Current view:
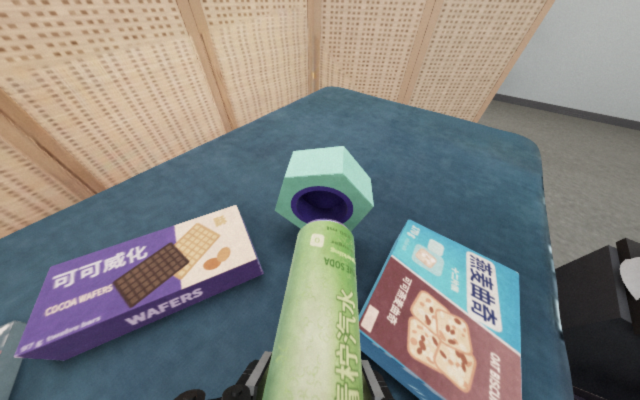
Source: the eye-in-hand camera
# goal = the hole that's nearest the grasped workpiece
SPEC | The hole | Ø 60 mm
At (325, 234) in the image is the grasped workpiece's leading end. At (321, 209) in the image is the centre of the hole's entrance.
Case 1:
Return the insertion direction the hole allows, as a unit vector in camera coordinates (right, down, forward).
[0.10, -0.73, 0.67]
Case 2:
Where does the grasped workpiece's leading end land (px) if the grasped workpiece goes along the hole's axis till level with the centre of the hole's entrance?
(328, 208)
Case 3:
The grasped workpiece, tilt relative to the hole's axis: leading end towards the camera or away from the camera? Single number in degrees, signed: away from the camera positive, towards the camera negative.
6.4
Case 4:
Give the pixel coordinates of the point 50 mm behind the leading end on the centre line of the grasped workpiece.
(322, 282)
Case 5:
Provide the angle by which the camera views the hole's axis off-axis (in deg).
50.1°
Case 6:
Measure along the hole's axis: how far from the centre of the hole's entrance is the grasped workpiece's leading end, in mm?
36.1 mm
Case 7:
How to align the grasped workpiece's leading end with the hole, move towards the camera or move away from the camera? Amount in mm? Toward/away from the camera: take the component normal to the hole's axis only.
Away, 2.9 mm
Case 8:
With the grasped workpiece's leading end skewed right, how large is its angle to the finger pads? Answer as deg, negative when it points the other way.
1.2
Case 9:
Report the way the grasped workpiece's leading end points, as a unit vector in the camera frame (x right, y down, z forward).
[0.08, -0.65, 0.75]
